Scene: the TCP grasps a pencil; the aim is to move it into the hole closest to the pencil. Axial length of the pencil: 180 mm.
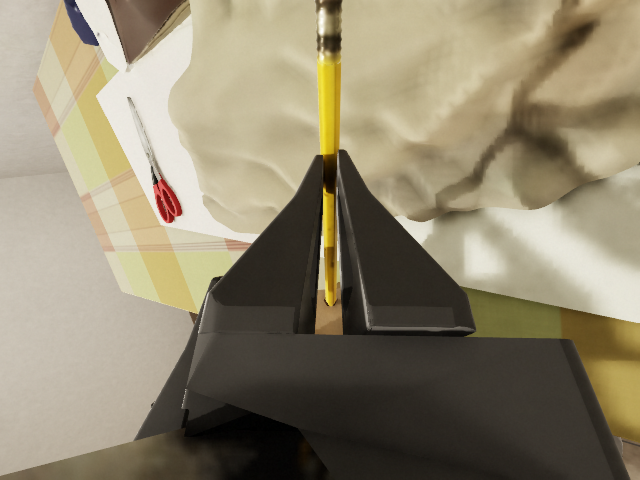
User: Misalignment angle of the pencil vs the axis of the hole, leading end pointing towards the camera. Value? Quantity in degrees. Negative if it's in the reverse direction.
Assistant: -1.5
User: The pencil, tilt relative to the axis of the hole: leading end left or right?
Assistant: Left
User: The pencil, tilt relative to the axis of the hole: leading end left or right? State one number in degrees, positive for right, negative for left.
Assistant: -5.9
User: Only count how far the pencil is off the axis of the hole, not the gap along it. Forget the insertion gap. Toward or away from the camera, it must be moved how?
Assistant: Away from the camera
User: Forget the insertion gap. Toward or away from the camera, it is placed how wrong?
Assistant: Too much toward the camera
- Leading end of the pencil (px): (331, 304)
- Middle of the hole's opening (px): (330, 299)
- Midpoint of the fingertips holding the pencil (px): (330, 163)
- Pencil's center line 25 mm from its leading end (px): (330, 287)
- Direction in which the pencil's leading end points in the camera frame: [0.04, 0.66, 0.75]
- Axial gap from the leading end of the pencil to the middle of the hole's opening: 0.9 mm
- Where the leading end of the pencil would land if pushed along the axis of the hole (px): (331, 305)
